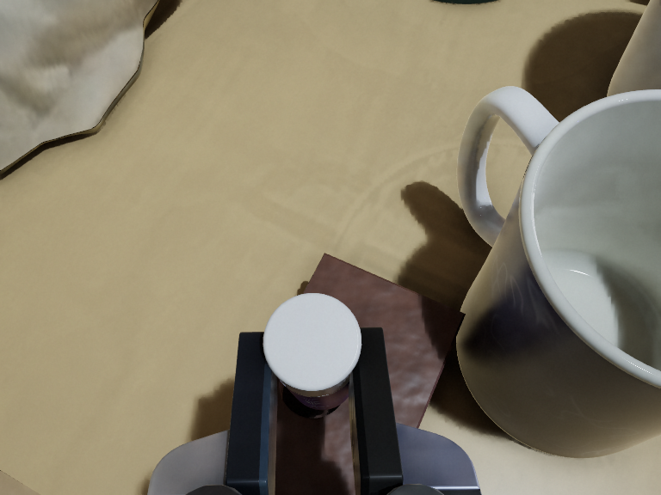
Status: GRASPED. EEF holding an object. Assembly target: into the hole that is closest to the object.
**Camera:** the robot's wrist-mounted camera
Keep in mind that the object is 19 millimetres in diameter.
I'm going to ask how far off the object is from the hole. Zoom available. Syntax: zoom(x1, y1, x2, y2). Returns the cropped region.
zoom(190, 210, 440, 460)
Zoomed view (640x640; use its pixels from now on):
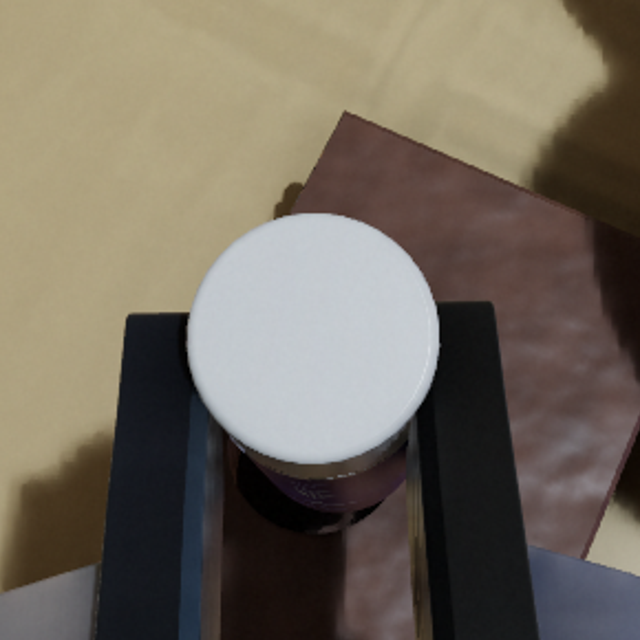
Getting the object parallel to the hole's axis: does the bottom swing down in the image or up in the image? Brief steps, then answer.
Bottom at [338, 426]
50 mm back along its center line: [321, 366]
If it were straight, that would be at [332, 274]
The difference has a component of 88.9 px down in the image
At about 11.33 px/mm, that's 88.9 / 11.33 = 7.8 mm
Its back end leans asin(7.8 / 50) = 9° that way, so its bottom points up in the image
So: Down
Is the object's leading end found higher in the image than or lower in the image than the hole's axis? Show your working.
Bottom at [338, 426], hole at [315, 445]
Gap along the axis ≈ 5.4 mm
Pushed straight in, it lands at [338, 438]
Its miss has a component of 6.7 px up in the image
Scale that way ≈ 8.59 px/mm
Offset = 6.7 / 8.59 = 0.8 mm
So: Higher
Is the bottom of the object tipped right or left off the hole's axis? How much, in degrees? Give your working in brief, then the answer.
Bottom at [338, 426]
50 mm back along its center line: [321, 366]
If it were straight, that would be at [332, 274]
The difference has a component of 10.7 px left
At about 11.87 px/mm, that's 10.7 / 11.87 = 0.9 mm
Its back end leans asin(0.9 / 50) = 1° that way, so its bottom points right
So: 1 degree right
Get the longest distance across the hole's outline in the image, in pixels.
176
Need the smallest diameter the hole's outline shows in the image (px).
171
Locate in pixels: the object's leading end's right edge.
[423, 426]
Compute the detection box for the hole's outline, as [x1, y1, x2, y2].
[228, 360, 403, 533]
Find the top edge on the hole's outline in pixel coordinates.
[316, 360]
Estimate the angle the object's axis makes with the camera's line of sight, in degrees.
6
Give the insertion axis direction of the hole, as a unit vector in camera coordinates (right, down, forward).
[0.00, 0.44, 0.90]
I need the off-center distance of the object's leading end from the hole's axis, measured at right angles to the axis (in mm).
2.8
